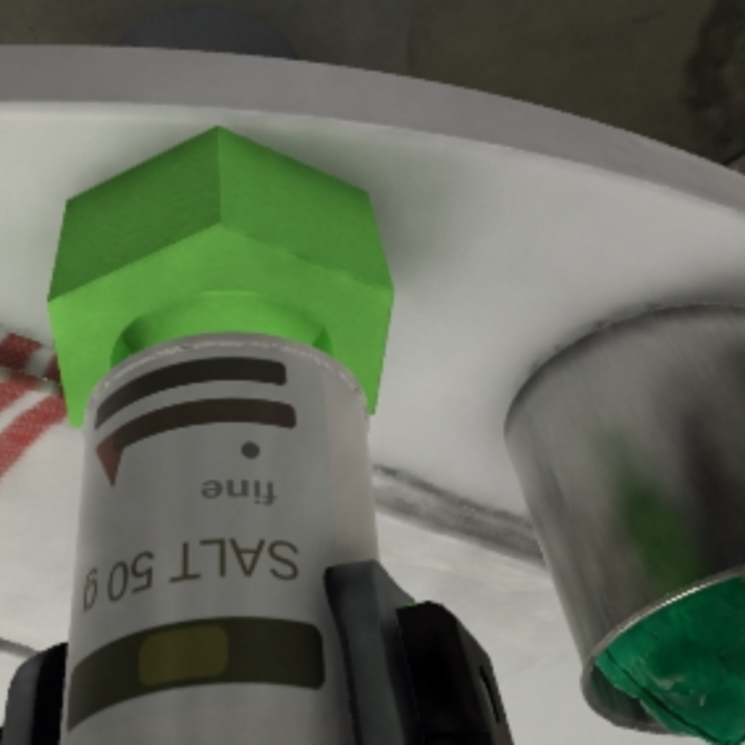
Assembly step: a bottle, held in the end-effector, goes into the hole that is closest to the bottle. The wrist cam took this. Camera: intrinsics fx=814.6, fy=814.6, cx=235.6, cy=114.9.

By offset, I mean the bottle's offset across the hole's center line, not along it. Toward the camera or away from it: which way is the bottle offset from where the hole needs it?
Toward
